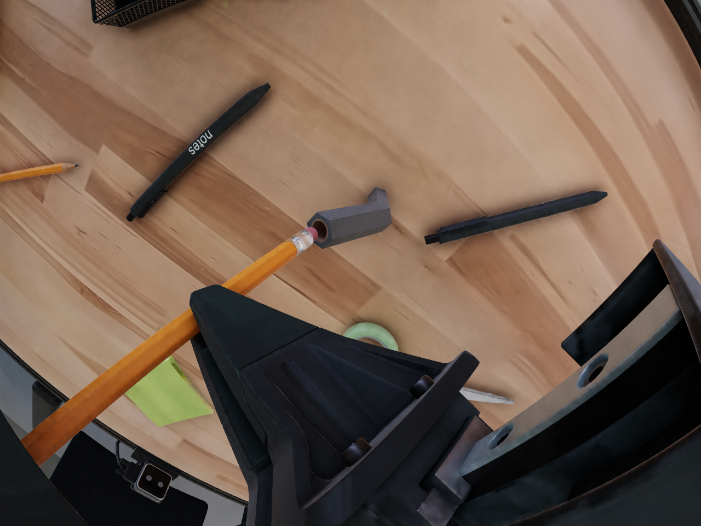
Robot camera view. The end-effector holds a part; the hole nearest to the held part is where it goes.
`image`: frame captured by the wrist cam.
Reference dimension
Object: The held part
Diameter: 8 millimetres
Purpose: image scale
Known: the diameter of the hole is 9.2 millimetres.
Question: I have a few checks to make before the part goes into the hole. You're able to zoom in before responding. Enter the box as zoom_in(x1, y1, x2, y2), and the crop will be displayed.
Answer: zoom_in(260, 170, 360, 270)
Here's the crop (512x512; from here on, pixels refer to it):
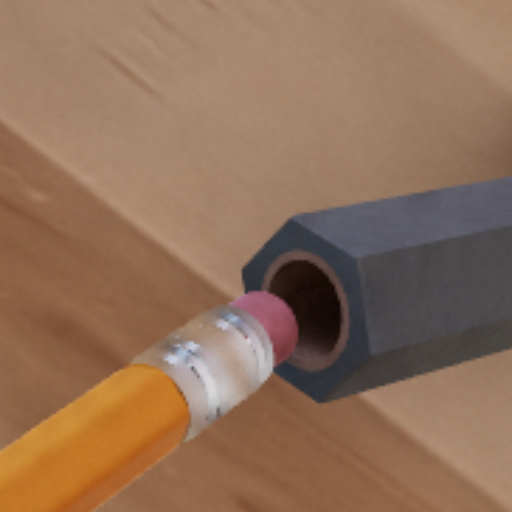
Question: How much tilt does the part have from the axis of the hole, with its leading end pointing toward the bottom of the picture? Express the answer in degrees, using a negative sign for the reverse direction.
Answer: -13
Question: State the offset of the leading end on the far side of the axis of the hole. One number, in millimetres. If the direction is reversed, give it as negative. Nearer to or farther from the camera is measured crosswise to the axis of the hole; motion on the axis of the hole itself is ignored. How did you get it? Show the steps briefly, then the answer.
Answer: Leading end at [268, 323], hole at [303, 310]
Gap along the axis ≈ 4.7 mm
Pushed straight in, it lands at [306, 314]
Its miss has a component of 1.2 px nearer to the camera
Scale that way ≈ 7.94 px/mm
Offset = 1.2 / 7.94 = 0.2 mm
=> -0.2
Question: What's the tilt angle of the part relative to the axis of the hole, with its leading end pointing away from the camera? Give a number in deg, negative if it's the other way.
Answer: 10
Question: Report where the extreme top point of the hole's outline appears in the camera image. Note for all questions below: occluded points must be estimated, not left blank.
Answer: [291, 260]
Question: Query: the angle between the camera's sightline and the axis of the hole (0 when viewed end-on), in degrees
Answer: 45
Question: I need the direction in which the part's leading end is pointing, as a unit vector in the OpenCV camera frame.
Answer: [0.43, -0.43, 0.80]
